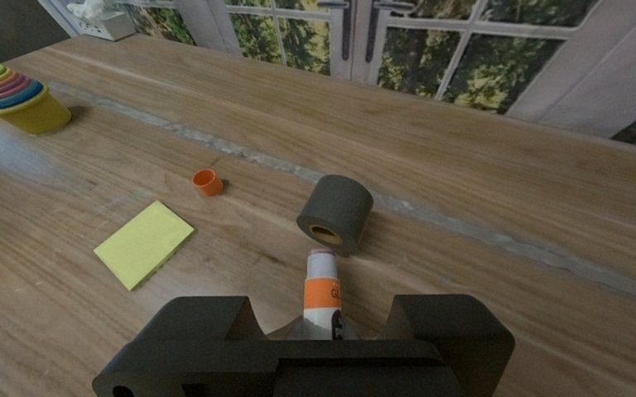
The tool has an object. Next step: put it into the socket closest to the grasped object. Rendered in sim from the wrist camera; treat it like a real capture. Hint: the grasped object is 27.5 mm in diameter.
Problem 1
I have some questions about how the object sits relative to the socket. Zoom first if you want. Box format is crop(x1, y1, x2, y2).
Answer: crop(250, 210, 400, 360)
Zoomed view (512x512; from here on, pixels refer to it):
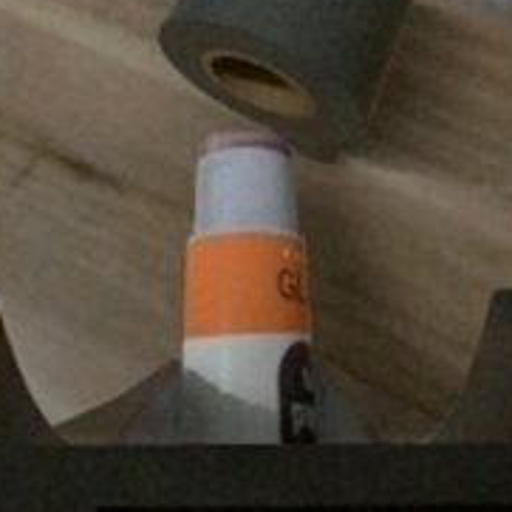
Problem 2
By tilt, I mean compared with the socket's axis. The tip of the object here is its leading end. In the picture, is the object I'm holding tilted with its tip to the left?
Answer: Yes
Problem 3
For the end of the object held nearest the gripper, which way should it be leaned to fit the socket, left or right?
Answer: left
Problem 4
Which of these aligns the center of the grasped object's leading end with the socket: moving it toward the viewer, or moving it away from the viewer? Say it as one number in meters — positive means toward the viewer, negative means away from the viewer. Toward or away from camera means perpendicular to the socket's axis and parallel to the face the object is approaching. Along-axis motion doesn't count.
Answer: -0.0012
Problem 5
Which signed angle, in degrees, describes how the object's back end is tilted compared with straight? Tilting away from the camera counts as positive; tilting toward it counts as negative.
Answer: -10°
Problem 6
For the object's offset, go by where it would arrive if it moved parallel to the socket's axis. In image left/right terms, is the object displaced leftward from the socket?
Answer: No
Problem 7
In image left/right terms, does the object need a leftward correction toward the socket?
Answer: Yes
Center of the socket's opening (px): (257, 85)
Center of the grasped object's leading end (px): (244, 143)
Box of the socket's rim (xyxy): [210, 56, 305, 112]
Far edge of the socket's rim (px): (250, 100)
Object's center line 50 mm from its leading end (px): (247, 370)
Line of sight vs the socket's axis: 70°
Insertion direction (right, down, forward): [0.42, -0.77, 0.48]
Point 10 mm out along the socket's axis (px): (241, 118)
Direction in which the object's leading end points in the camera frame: [0.00, -0.79, 0.61]
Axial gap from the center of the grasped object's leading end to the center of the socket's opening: 0.0162 m
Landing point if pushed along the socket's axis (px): (269, 89)
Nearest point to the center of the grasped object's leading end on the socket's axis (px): (232, 139)
